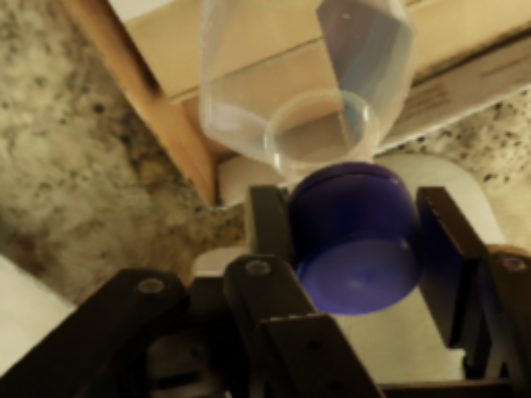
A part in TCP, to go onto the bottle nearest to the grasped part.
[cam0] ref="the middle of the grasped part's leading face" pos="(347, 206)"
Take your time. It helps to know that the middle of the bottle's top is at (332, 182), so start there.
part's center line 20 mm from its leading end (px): (359, 273)
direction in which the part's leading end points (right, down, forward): [-0.05, -0.69, 0.72]
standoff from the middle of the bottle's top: 15.4 mm
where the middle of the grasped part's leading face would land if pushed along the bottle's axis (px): (337, 166)
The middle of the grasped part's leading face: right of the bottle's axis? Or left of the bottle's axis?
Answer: right
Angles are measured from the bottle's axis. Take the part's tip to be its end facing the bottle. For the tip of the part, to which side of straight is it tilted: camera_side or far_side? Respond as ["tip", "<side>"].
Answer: ["tip", "camera_side"]
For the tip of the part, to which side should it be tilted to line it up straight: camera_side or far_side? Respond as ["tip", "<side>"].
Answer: ["tip", "far_side"]
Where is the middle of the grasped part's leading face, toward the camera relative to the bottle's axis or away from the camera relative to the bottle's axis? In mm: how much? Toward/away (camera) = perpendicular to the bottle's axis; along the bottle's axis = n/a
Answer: toward, 4.9 mm
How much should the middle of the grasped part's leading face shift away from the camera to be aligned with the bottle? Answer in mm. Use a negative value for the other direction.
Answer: +4.9
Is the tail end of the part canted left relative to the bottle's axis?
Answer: yes
